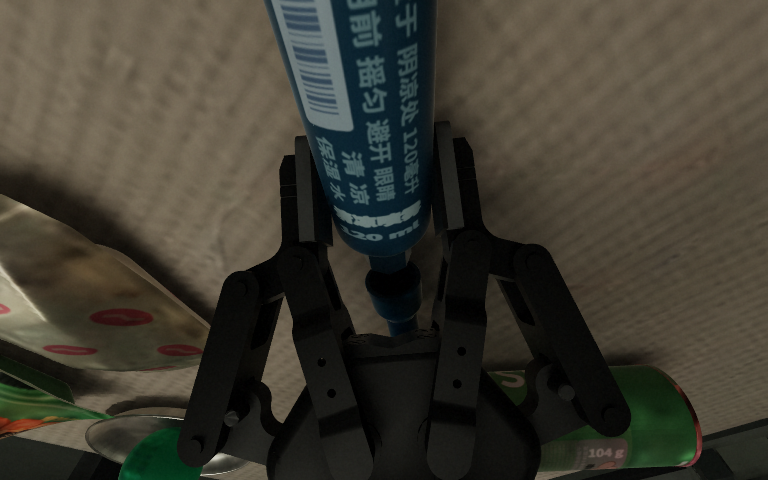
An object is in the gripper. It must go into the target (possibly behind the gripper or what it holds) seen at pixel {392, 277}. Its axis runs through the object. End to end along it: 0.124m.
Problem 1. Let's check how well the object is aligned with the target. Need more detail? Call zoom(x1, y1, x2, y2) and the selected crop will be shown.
zoom(220, 170, 500, 450)
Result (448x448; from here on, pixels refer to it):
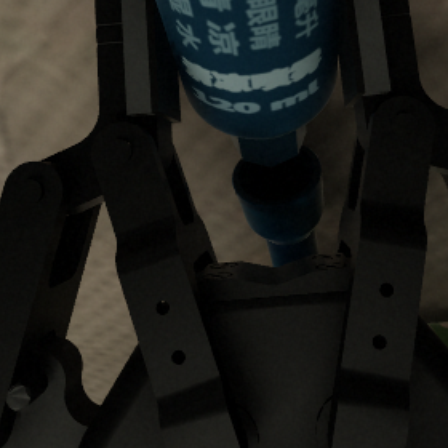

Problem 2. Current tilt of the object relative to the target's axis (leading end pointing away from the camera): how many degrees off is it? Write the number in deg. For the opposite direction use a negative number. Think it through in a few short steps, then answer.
If it were straight, the object would be seen about 50° from end-on
It's seen about 36° from end-on
Its tail end leans 50 - 36 = 14° closer to the camera, so its leading end points farther from the camera
Final answer: 14

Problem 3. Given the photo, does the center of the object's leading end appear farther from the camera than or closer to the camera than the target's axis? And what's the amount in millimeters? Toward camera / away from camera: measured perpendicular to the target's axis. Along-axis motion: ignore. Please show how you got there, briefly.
Leading end at x=268, y=135, target at x=276, y=171
Gap along the axis ≈ 12.9 mm
Pushed straight in, it lands at x=275, y=166
Its miss has a component of 5.1 px farther from the camera
Scale that way ≈ 2.25 px/mm
Offset = 5.1 / 2.25 = 2.3 mm
Final answer: 2.3 mm farther

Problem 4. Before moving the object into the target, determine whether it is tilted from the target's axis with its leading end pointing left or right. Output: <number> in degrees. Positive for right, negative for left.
-3

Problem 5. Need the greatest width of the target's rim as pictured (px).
76

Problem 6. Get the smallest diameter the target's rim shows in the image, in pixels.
54

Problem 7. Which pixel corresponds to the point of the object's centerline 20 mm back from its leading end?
x=262, y=92

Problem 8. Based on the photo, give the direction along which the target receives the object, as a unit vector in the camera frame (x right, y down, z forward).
[0.18, 0.77, 0.61]

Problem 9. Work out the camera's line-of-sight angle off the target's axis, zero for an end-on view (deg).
46

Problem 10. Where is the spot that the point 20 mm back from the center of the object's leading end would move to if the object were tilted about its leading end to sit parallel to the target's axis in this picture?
x=256, y=81

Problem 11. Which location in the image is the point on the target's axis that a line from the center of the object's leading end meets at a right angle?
x=269, y=140
